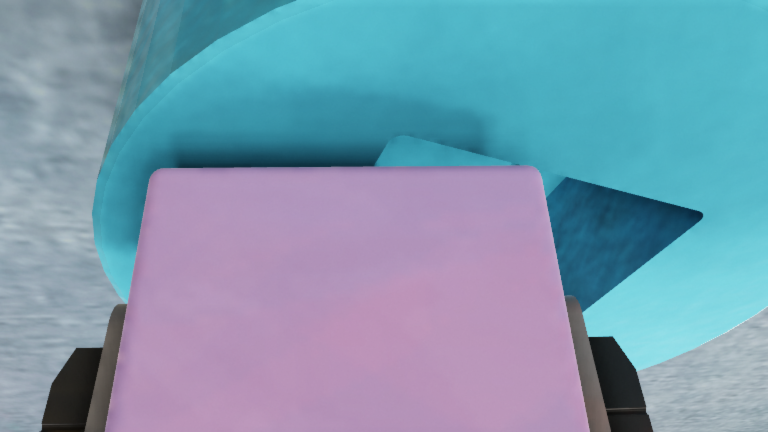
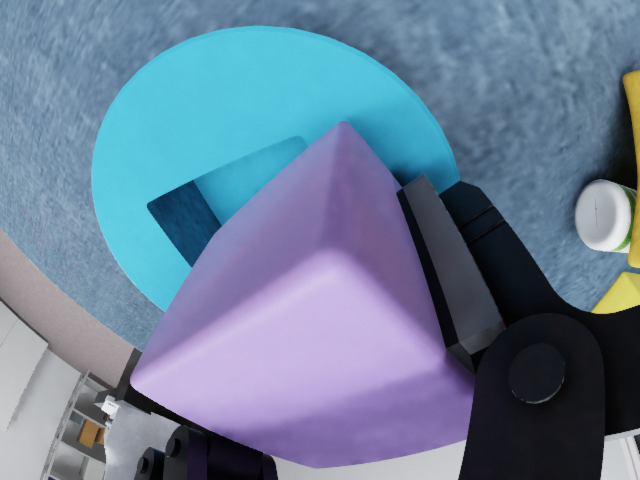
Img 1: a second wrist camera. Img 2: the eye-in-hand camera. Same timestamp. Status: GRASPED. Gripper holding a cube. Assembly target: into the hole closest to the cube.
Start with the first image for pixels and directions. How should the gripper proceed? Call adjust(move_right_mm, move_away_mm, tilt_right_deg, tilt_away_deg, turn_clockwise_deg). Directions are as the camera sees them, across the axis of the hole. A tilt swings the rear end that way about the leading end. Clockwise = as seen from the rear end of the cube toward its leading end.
adjust(20.3, 14.4, 1, -4, 21)
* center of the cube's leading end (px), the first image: (349, 260)
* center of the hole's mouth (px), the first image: (472, 274)
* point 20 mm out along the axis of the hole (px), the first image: (487, 380)
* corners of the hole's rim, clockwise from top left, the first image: (394, 132), (709, 213), (520, 360), (276, 324)
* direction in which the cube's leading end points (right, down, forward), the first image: [-0.03, -0.84, 0.54]
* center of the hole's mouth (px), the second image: (257, 249)
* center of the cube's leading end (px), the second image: (335, 247)
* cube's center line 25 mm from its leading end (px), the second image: (330, 314)
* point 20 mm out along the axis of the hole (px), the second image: (241, 298)
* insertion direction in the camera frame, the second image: [0.05, -0.61, 0.79]
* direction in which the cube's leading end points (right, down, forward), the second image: [0.09, -0.56, 0.82]
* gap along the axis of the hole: 0.4 cm
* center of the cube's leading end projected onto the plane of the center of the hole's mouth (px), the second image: (335, 237)
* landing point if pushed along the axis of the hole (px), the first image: (349, 237)
